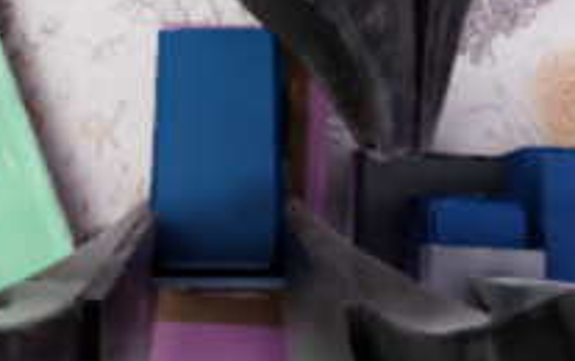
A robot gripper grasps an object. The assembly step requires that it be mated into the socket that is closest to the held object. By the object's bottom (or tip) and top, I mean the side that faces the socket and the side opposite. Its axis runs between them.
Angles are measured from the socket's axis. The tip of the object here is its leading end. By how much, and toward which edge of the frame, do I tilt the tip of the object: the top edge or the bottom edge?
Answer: 10° toward the top edge

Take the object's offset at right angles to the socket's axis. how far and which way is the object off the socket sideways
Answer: 3.7 mm left

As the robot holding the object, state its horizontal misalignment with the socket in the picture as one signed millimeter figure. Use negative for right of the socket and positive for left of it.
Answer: +3.7 mm

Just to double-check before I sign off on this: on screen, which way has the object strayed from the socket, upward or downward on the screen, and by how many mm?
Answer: Upward, 1.5 mm

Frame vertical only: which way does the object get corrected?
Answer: Toward the bottom

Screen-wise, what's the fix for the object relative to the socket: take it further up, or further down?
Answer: Take it further down on the screen.

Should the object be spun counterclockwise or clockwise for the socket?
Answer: Clockwise
